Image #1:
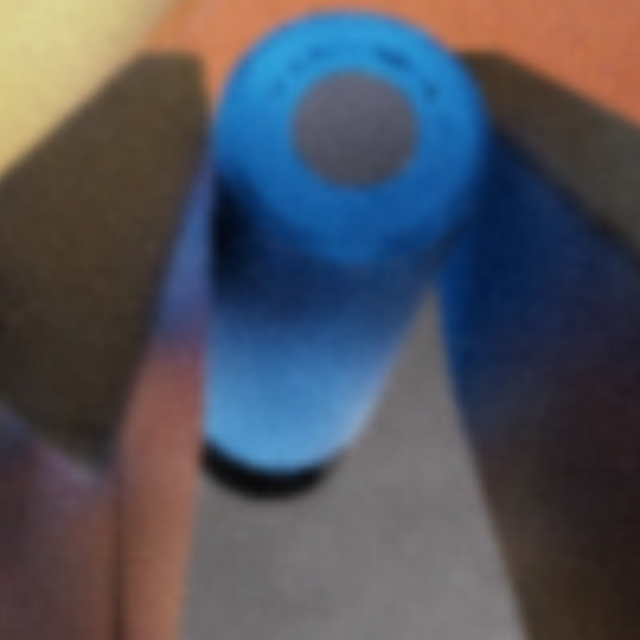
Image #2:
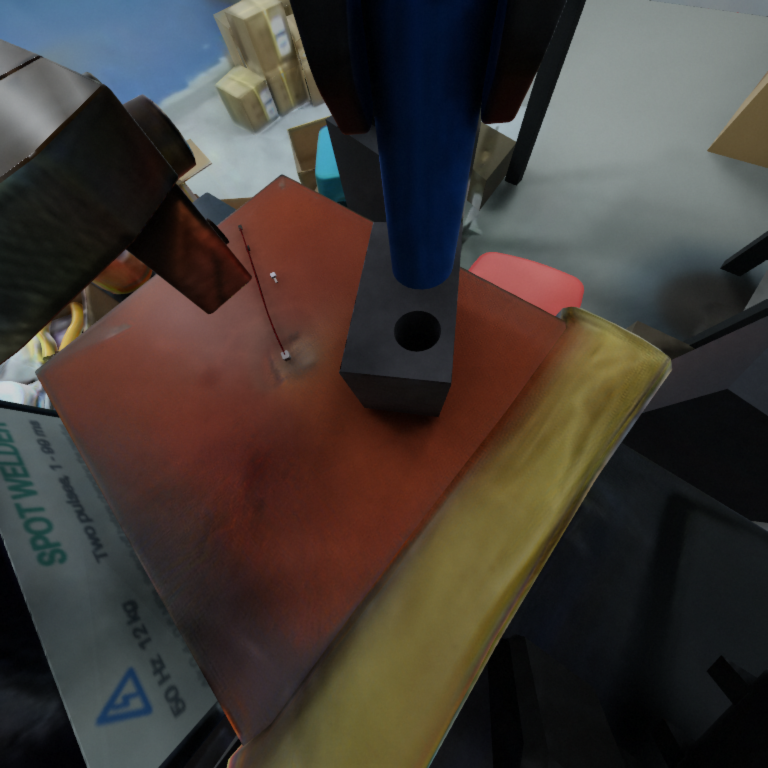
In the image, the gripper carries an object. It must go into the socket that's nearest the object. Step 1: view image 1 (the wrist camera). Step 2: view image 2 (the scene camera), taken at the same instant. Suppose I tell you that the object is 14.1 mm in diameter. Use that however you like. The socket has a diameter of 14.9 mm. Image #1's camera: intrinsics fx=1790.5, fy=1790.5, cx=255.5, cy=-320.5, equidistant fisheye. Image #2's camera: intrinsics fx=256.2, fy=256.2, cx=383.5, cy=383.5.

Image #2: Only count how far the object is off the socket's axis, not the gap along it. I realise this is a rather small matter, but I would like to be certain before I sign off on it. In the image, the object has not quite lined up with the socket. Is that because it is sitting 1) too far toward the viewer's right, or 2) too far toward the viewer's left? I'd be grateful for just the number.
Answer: 1
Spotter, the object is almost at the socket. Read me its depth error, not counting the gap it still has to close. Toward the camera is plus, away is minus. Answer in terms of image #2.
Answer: -2.8 mm
